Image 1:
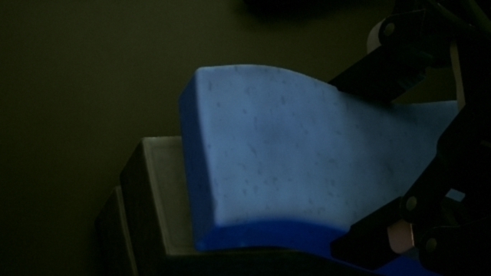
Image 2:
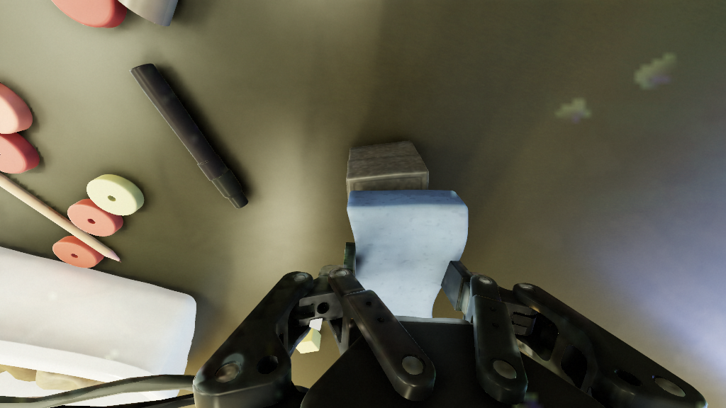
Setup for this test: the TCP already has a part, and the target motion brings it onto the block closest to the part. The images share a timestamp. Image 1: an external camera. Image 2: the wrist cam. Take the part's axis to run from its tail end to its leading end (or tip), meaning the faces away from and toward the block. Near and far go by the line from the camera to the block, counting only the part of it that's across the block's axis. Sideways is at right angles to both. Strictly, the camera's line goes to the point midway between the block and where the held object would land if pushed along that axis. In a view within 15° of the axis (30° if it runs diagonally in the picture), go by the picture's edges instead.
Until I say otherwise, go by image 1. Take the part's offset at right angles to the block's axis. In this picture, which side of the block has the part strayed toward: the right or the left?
It has strayed toward the right.

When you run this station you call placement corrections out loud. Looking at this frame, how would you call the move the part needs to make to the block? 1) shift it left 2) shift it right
1

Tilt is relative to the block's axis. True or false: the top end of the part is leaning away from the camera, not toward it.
True

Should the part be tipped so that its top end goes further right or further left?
left

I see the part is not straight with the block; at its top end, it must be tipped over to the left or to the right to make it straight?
It must be tipped to the left.

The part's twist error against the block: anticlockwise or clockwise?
The twist error is clockwise.

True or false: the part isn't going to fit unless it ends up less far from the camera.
False
